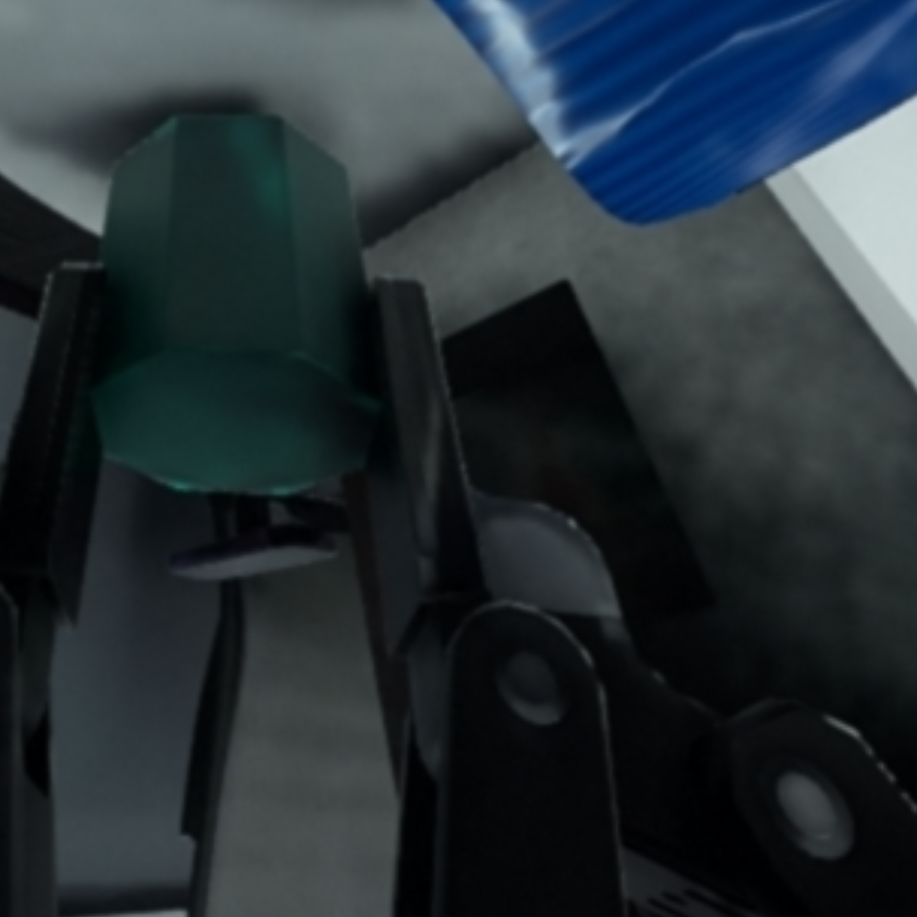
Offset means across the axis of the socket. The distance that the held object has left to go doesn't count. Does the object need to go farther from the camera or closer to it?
Closer to the camera, by 19 mm.

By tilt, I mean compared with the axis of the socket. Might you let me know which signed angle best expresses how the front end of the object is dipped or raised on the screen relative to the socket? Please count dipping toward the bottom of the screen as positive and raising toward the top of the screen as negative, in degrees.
+7°

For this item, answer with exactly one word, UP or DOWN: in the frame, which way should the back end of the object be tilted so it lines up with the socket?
DOWN

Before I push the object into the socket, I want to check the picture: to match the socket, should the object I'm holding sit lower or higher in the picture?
lower

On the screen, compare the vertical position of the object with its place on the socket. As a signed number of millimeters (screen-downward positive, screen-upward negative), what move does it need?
+6 mm

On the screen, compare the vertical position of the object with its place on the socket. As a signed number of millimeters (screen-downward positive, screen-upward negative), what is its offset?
-6 mm
